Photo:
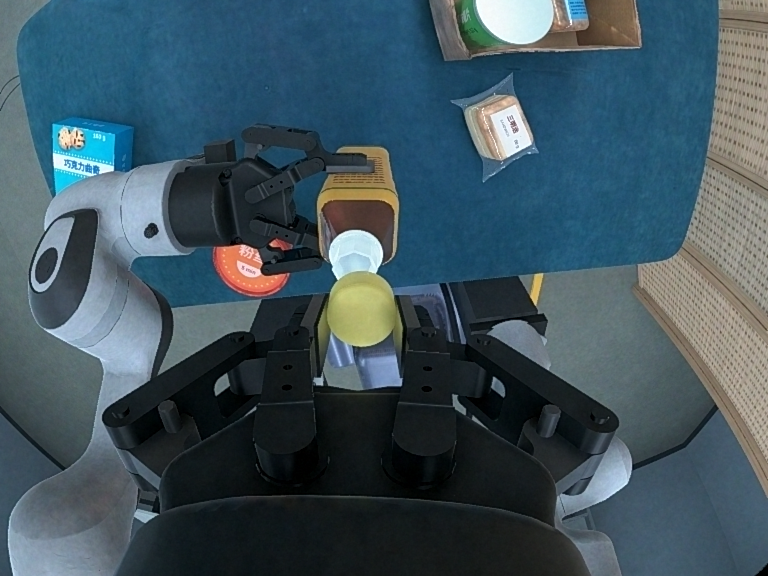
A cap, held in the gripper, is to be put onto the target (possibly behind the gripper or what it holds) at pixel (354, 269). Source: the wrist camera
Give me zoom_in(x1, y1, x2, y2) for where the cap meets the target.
zoom_in(280, 190, 450, 360)
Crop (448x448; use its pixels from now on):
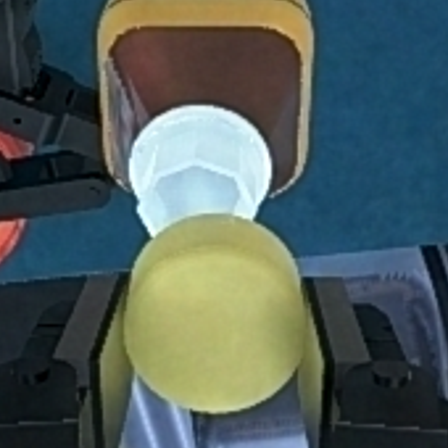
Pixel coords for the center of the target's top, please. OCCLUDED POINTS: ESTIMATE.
(197,210)
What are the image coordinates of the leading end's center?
(215,294)
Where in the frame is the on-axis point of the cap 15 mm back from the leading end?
(215,329)
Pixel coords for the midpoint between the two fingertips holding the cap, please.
(215,342)
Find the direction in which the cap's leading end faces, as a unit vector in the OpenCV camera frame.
[-0.06, -0.36, 0.93]
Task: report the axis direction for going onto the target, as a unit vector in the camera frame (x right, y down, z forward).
[-0.03, -0.58, 0.82]
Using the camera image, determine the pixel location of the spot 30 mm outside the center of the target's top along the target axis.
(190,295)
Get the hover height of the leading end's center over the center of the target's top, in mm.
35.7 mm
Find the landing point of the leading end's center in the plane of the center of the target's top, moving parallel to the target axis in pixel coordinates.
(219,191)
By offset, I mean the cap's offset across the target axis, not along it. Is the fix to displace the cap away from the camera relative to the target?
Yes
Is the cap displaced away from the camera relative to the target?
No
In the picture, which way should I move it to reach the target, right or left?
left
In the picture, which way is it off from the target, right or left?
right
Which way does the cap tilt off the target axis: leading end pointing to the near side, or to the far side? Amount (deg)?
Far side, 14°
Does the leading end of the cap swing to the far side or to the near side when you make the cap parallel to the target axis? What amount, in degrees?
Near side, 14°
